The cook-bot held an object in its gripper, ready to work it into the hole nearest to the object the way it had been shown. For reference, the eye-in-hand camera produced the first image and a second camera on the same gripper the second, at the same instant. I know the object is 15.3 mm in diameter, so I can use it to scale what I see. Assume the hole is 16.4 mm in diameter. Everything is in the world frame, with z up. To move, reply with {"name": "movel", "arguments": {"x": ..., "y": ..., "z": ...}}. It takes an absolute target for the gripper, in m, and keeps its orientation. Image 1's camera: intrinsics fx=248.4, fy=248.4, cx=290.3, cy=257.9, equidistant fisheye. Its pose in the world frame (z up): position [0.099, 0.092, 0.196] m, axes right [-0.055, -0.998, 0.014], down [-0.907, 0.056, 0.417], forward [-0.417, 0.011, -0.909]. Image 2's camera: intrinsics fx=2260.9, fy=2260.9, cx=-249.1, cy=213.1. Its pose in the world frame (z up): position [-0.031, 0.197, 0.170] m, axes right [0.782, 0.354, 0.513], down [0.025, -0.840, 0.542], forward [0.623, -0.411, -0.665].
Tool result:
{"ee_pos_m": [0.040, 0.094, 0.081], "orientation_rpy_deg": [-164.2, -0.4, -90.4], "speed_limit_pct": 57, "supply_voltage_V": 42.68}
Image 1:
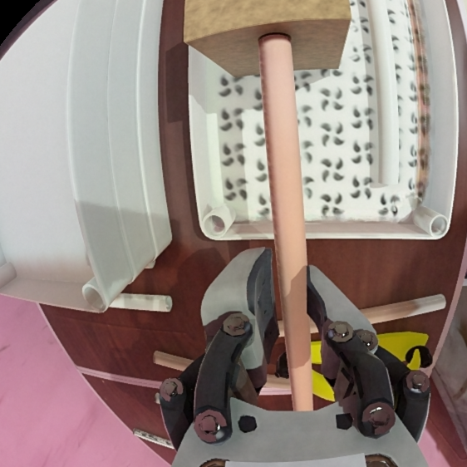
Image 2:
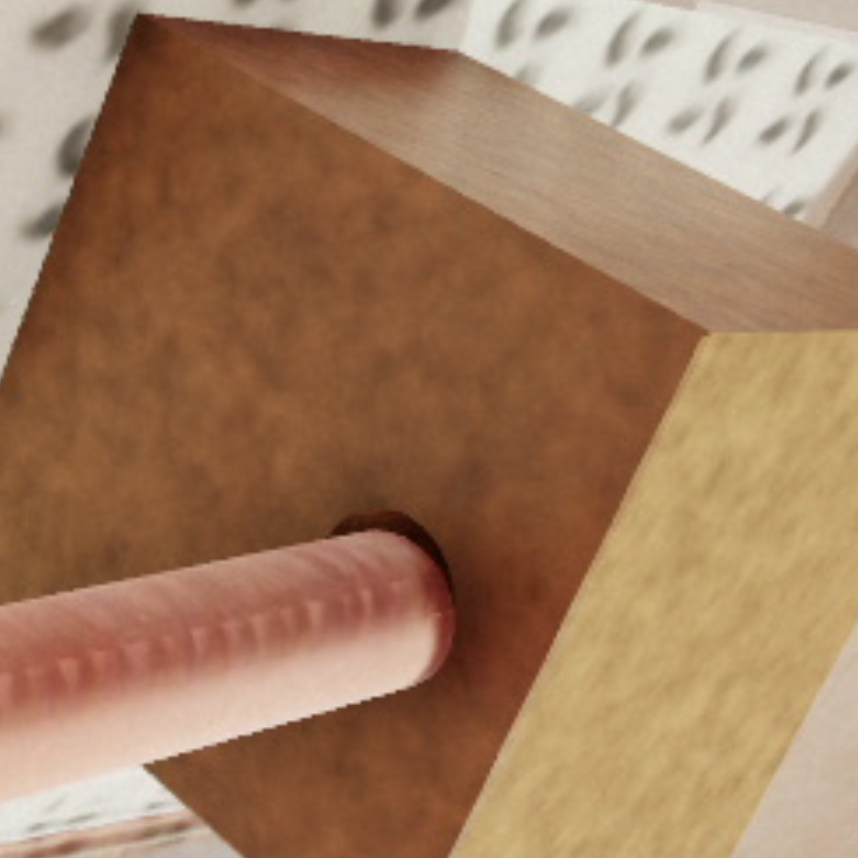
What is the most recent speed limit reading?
57%
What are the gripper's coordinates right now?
[0.040, 0.094, 0.081]
